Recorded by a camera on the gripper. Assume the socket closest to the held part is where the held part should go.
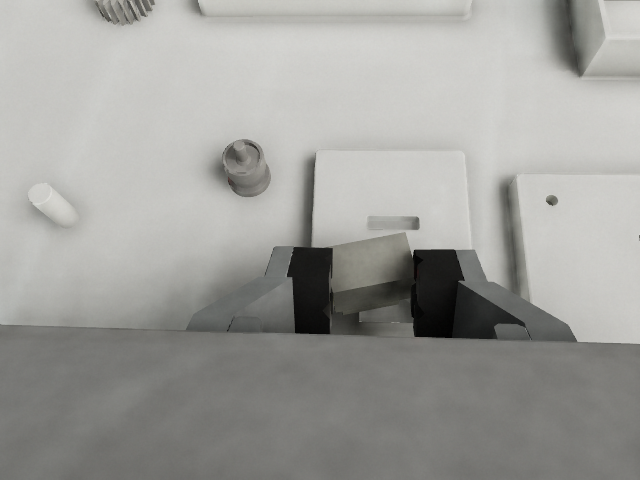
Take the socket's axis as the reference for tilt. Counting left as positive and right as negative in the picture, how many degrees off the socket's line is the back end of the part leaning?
2°
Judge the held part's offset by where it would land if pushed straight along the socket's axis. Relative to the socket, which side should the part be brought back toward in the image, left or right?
Right
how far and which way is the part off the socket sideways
7.2 mm left
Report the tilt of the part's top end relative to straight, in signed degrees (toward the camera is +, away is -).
-3°
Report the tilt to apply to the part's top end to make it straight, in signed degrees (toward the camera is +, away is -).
+3°
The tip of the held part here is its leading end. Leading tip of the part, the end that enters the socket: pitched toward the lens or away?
Toward the lens
